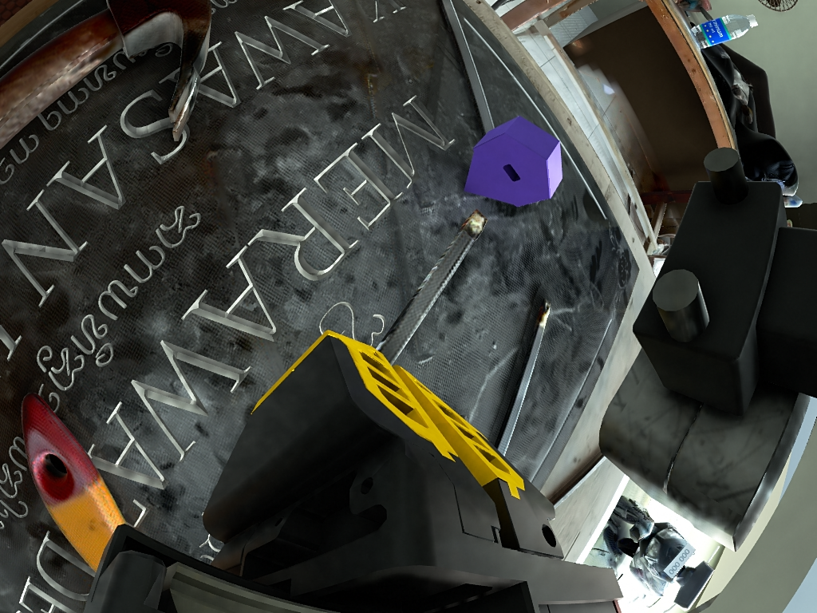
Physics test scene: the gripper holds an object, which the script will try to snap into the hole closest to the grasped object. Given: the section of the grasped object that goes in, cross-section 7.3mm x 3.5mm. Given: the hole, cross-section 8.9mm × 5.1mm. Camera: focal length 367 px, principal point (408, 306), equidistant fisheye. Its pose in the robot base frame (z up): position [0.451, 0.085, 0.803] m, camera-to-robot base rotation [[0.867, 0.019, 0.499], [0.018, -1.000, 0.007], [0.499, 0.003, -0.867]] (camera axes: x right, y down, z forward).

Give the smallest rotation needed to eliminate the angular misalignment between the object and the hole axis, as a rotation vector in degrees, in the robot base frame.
[-5, 4, -5]
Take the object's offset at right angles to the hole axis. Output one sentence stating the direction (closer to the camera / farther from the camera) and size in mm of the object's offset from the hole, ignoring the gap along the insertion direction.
The object is 4.6 mm closer to the camera.
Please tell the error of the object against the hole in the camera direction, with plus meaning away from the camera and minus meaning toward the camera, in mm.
-4.6 mm
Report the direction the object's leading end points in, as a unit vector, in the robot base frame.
[0.57, 0.82, 0.11]
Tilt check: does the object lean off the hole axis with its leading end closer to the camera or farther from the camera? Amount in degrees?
Closer, 8°
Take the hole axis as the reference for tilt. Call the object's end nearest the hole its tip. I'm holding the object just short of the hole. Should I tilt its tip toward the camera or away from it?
Away from the camera.
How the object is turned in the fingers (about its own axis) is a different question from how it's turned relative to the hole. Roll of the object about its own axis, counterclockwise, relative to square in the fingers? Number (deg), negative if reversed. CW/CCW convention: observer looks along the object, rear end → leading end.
+3
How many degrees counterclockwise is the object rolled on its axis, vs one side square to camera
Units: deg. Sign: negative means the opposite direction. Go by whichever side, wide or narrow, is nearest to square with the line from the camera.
-22
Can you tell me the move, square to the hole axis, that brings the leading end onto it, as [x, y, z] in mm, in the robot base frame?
[1.1, -0.9, -4.4]
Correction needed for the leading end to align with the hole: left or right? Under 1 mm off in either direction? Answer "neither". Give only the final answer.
neither
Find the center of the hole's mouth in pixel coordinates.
(511, 172)
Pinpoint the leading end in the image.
(482, 214)
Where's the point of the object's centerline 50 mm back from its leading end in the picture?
(408, 321)
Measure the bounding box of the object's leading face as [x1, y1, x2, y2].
[475, 208, 488, 220]
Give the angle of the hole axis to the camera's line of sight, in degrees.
45°
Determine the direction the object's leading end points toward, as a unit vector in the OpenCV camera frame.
[0.56, -0.81, 0.19]
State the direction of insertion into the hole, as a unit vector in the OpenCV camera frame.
[0.57, -0.76, 0.32]
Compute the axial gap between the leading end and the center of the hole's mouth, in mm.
32.6 mm
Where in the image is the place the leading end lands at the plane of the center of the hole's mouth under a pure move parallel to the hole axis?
(516, 167)
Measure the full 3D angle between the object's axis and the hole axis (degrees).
8°
